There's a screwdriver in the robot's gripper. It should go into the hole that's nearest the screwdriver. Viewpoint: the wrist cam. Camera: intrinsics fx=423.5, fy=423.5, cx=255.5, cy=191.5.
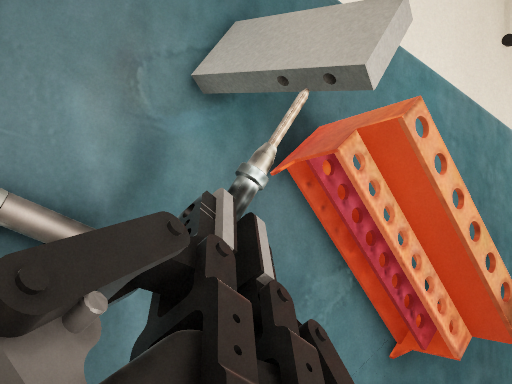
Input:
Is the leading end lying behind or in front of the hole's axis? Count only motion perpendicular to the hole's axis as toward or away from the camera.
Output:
Behind
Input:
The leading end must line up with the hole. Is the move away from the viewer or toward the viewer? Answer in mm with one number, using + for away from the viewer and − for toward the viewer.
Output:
-4
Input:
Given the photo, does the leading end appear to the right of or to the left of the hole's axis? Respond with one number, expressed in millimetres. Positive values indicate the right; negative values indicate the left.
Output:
-6
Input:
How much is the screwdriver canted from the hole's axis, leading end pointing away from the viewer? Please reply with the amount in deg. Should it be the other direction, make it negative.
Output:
-7.3
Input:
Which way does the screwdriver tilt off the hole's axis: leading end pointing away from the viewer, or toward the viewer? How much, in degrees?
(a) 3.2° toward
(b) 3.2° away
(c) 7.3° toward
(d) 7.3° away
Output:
c
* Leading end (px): [307, 89]
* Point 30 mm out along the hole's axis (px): [301, 124]
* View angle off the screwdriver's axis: 57.6°
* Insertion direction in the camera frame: [0.48, -0.77, 0.42]
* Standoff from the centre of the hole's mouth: 9 mm
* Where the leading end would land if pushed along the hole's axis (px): [315, 76]
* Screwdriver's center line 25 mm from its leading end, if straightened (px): [282, 127]
